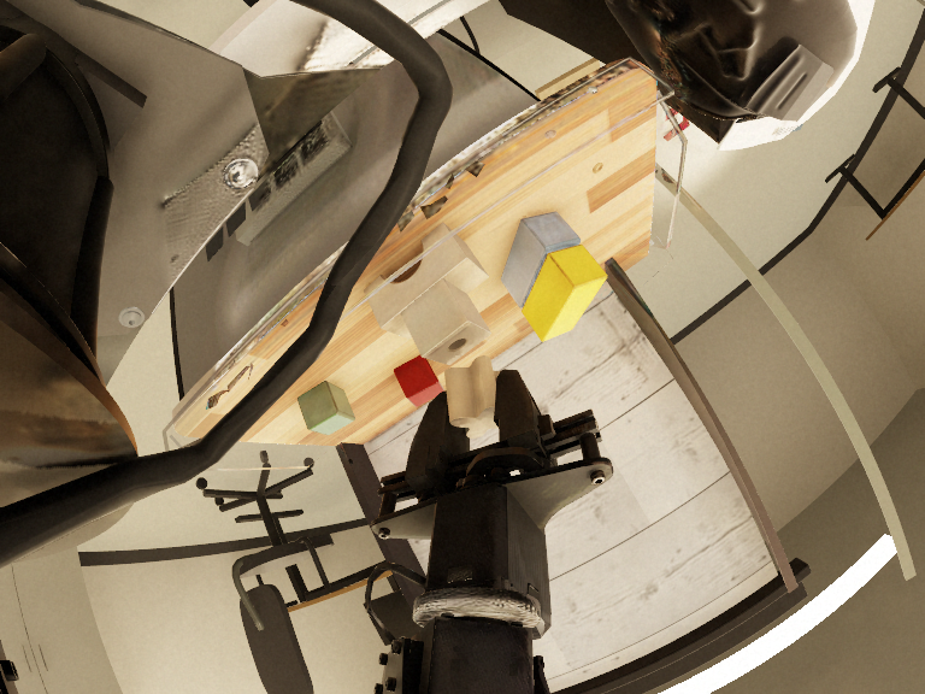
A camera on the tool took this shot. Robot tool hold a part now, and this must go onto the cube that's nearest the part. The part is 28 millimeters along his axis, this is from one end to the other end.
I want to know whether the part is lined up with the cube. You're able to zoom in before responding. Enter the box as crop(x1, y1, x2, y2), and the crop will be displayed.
crop(400, 260, 560, 420)
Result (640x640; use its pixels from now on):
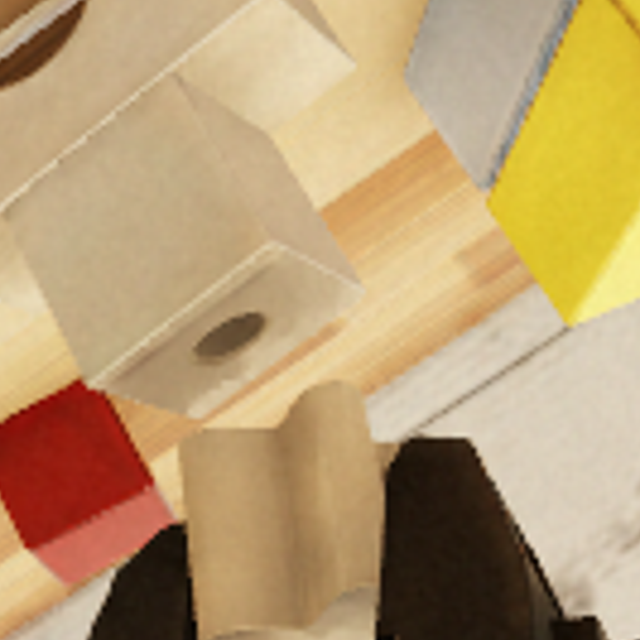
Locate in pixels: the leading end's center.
[299, 454]
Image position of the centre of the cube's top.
[234, 340]
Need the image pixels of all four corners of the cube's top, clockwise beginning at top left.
[84, 390], [277, 242], [372, 294], [198, 423]
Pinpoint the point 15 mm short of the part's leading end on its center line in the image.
[316, 557]
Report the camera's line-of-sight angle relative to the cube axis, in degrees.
66°
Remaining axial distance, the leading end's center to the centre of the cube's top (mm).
18 mm
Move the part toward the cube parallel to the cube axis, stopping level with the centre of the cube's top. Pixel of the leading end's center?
[234, 340]
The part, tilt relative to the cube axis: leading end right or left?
Right
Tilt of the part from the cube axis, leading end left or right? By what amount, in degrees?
Right, 17°
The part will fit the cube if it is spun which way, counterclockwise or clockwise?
counterclockwise
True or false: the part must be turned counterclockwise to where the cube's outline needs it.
True
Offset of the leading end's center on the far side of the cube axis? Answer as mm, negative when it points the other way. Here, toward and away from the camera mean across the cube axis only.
0
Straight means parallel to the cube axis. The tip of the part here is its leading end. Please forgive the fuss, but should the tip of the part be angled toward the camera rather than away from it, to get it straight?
Yes
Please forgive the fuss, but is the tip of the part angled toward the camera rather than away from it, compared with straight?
No
